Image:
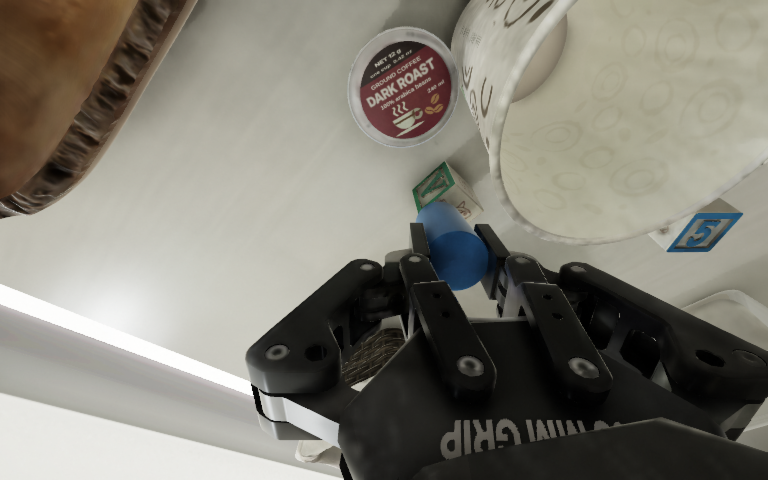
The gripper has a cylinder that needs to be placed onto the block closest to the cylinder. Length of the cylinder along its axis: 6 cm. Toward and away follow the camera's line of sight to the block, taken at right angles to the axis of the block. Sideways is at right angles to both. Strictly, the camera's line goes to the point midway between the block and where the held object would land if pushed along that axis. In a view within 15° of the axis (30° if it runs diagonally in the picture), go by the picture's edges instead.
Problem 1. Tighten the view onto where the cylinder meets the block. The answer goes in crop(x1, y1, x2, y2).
crop(360, 140, 550, 330)
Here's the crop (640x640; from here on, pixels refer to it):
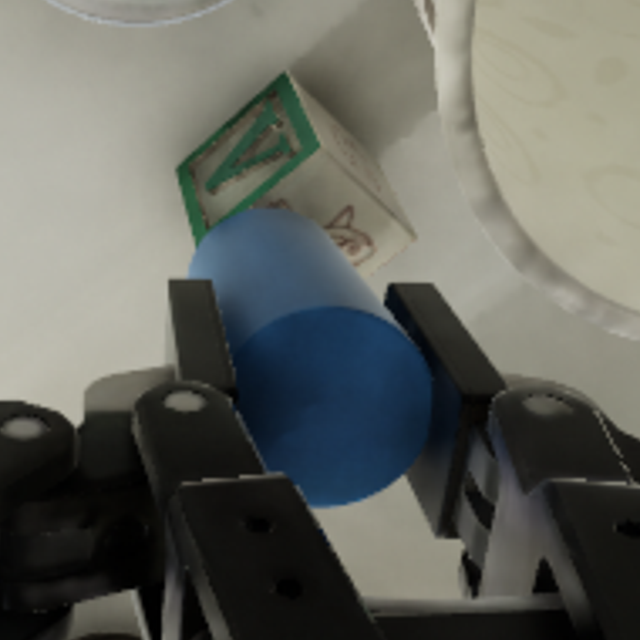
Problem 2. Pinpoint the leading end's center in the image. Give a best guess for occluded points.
(264, 284)
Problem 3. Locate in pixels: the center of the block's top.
(308, 244)
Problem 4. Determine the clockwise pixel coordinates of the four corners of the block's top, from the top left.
(195, 250), (321, 145), (419, 238), (296, 332)
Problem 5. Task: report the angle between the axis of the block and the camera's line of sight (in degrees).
38°
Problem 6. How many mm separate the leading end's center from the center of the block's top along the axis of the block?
7.3 mm
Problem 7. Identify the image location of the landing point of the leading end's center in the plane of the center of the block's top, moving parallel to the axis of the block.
(257, 260)
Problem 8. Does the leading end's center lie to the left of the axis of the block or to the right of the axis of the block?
Left
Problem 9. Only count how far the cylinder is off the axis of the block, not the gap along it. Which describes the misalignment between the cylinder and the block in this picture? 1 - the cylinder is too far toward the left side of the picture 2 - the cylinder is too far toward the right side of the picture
1
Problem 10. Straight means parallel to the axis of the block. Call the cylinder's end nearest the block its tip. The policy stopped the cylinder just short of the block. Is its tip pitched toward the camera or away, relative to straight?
Its tip is pitched away from the camera.
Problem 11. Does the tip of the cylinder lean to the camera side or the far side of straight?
It leans to the far side, by 21°.
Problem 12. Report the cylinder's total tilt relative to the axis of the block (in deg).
22°
